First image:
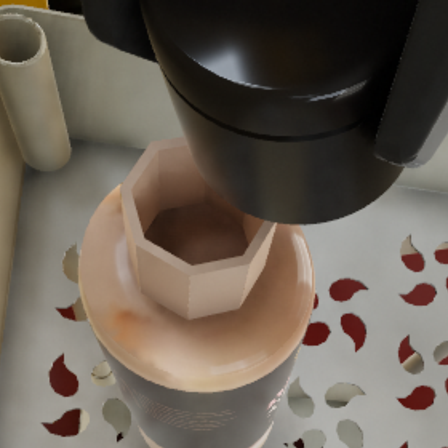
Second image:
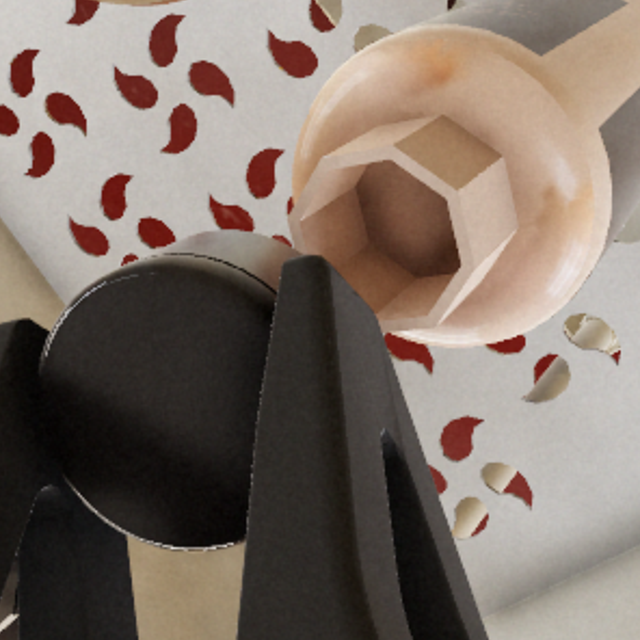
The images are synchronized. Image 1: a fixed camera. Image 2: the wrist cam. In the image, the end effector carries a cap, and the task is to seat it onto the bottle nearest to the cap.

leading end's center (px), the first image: (300, 118)
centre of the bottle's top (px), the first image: (200, 201)
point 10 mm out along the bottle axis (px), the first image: (203, 157)
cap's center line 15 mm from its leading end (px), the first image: (298, 8)
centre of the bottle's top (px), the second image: (377, 243)
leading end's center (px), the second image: (235, 359)
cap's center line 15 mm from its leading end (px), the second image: (179, 405)
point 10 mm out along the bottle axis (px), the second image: (341, 273)
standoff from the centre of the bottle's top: 18.9 mm
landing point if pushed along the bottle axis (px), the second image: (313, 297)
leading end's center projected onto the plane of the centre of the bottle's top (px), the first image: (276, 208)
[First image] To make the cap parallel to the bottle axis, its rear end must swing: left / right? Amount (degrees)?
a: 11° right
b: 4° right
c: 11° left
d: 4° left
a
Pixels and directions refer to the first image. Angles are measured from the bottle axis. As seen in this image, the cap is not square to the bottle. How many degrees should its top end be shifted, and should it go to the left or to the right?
11 degrees, to the right
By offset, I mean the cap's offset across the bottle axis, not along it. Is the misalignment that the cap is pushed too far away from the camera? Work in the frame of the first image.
Yes
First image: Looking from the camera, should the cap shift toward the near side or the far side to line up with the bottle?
Near side
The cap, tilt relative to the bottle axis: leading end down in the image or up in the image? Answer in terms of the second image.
down
